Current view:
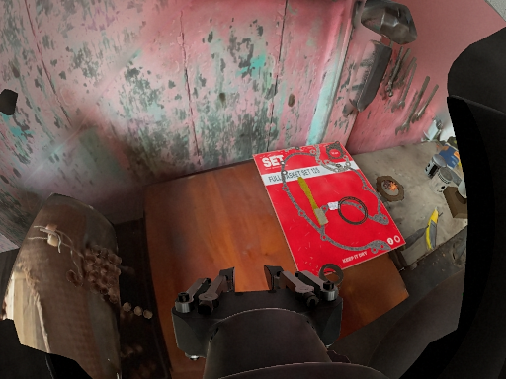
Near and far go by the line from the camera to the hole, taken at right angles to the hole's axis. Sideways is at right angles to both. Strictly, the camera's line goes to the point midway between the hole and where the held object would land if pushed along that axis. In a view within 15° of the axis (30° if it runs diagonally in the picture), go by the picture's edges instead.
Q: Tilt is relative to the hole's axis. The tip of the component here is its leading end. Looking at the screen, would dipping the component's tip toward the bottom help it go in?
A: No
